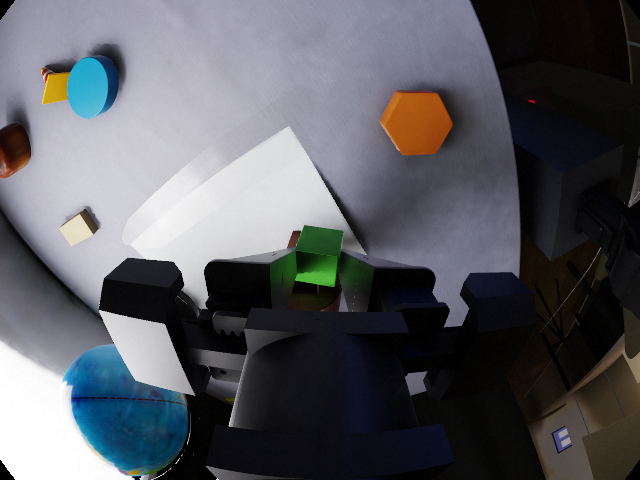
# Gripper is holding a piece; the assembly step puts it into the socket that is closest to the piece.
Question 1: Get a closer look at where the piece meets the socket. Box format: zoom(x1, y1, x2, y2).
zoom(230, 200, 370, 340)
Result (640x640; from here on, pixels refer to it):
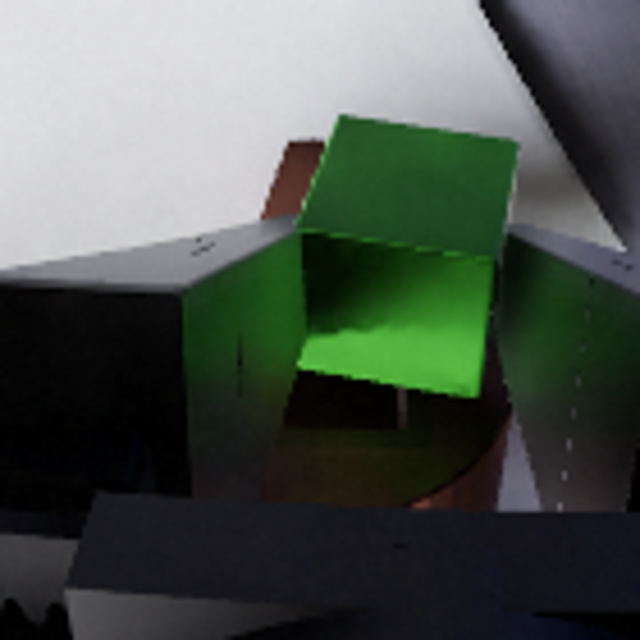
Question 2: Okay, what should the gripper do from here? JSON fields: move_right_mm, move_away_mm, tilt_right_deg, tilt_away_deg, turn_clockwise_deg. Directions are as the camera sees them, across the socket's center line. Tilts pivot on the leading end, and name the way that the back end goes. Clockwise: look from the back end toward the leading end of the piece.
{"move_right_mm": -14.3, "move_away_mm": -2.7, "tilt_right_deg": 0, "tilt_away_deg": 2, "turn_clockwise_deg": -11}
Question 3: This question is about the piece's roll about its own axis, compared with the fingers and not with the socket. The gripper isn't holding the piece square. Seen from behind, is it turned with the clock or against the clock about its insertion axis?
It's turned with the clock.
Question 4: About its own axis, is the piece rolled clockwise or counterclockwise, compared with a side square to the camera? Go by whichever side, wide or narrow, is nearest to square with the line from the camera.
clockwise
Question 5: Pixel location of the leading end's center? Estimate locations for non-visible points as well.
[403, 320]
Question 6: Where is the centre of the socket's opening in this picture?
[307, 356]
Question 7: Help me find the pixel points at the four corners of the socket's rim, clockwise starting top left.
[220, 289], [402, 294], [406, 430], [201, 424]
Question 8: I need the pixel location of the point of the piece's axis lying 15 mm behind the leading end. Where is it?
[408, 246]
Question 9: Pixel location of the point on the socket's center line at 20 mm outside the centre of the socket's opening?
[306, 255]
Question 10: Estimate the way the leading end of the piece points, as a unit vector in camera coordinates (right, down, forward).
[-0.05, 0.77, 0.63]
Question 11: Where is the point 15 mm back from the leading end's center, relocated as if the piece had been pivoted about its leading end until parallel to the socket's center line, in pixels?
[408, 243]
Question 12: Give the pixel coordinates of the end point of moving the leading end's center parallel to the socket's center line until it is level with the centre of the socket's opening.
[401, 346]
